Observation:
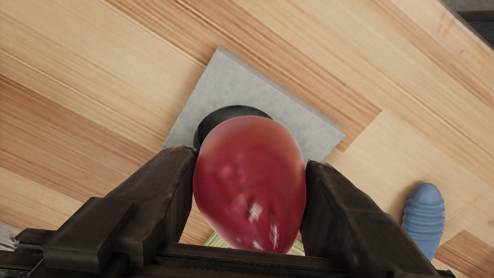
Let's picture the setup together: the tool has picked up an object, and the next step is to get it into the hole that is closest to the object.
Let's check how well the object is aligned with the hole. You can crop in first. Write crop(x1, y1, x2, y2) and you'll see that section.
crop(160, 28, 410, 278)
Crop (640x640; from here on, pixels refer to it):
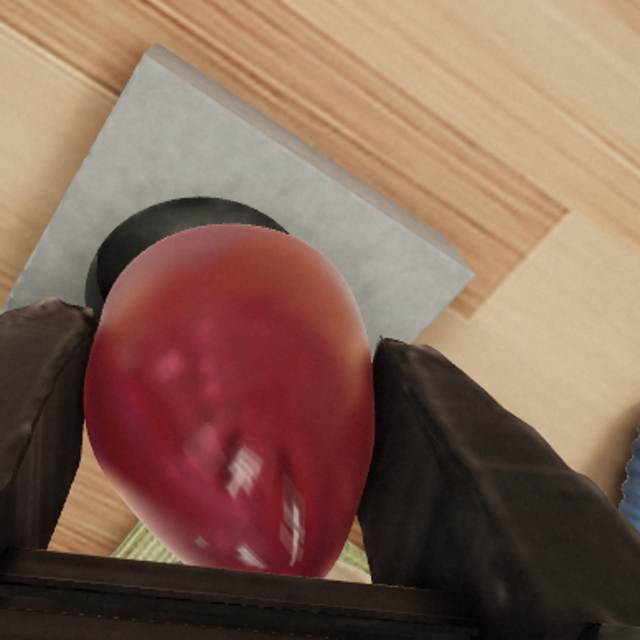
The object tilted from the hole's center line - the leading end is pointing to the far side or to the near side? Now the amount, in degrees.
0°
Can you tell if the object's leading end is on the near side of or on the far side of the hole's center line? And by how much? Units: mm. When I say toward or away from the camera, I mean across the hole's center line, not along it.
Near side, 3 mm
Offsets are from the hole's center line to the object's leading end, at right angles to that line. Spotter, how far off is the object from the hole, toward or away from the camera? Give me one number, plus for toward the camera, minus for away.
+3 mm
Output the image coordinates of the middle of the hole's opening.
(199, 304)
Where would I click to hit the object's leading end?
(230, 340)
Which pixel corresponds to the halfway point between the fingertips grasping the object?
(228, 382)
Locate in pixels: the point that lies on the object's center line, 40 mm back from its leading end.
(224, 537)
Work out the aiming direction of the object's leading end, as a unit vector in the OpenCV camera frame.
[0.02, -0.45, 0.89]
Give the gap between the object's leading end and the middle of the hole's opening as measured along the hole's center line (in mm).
17 mm
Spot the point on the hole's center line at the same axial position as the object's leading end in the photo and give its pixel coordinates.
(195, 352)
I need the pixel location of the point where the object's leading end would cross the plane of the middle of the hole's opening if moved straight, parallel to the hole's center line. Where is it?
(230, 293)
